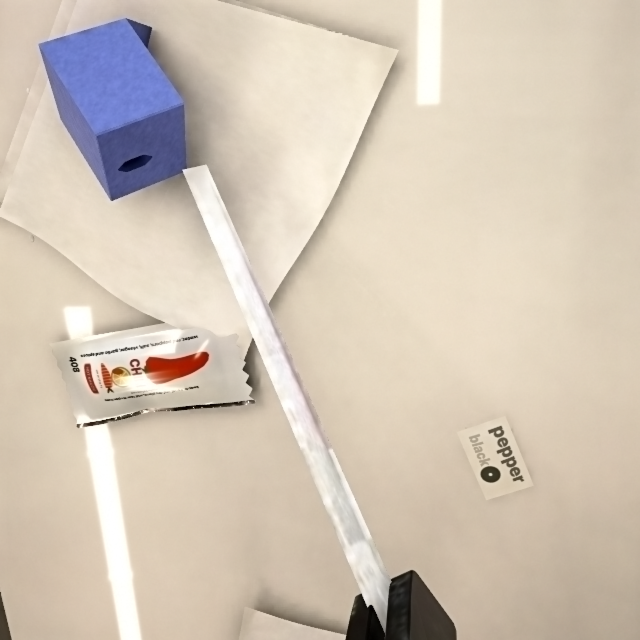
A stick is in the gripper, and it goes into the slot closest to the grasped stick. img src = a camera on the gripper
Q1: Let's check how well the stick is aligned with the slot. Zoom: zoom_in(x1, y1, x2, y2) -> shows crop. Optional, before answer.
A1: zoom_in(70, 70, 270, 270)
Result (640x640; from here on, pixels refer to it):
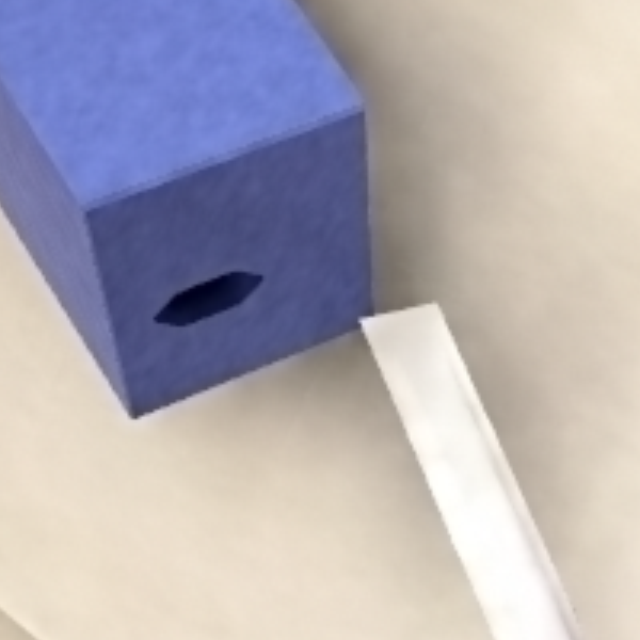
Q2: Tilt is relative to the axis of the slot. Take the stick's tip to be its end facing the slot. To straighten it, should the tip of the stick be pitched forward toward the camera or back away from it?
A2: The tip should be pitched forward toward the camera.
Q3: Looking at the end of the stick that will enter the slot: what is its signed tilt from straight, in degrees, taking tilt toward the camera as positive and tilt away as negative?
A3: -5.3°
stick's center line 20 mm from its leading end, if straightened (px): [493, 451]
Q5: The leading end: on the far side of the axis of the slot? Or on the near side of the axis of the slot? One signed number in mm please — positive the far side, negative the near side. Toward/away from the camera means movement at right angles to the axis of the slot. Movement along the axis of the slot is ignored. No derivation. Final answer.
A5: 3
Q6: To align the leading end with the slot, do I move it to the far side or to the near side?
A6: near side
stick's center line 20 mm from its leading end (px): [462, 458]
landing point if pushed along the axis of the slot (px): [347, 235]
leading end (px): [398, 311]
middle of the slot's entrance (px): [209, 298]
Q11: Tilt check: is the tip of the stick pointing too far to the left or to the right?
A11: right
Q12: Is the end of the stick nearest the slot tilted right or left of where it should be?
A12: right
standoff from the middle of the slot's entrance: 11 mm
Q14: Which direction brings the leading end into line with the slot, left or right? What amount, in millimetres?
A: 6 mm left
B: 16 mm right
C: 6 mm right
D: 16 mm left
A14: D
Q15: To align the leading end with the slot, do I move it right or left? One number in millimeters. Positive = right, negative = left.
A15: -16
